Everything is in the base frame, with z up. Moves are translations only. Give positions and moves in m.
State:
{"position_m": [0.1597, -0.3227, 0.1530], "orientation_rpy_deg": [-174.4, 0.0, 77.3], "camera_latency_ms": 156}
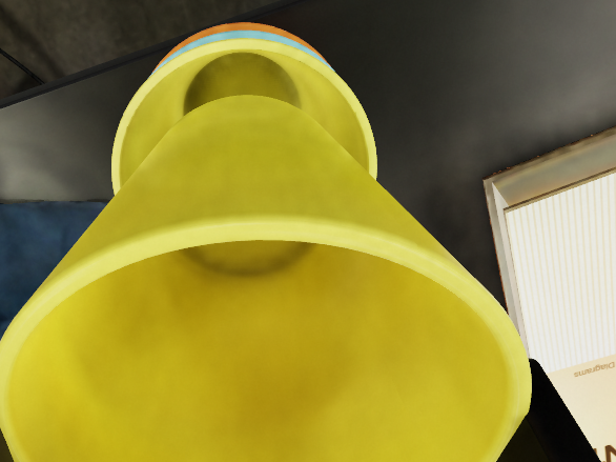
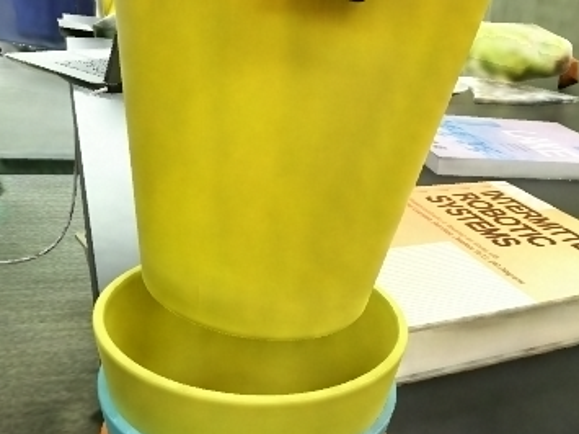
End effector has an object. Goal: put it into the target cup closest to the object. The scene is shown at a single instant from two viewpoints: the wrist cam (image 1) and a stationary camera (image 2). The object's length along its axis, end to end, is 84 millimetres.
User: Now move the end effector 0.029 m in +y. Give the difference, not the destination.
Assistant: [0.0000, 0.0290, 0.0000]
